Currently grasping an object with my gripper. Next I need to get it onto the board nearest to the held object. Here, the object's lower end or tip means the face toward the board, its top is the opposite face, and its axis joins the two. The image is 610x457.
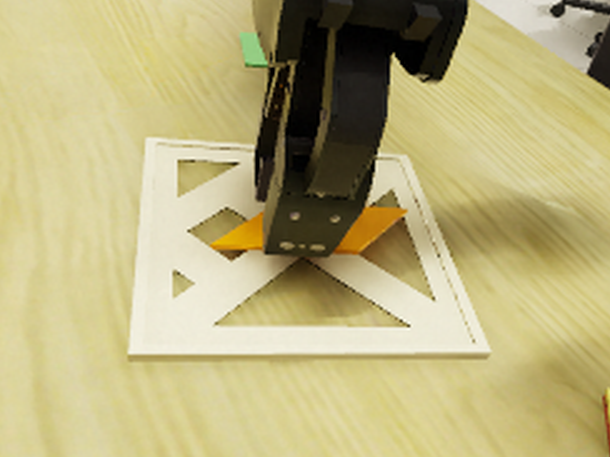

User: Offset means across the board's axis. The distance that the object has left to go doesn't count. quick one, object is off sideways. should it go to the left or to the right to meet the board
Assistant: to the left

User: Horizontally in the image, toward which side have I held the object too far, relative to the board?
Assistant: The right.

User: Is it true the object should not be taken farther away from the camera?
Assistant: Yes

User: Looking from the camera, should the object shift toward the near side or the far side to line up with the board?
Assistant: Near side
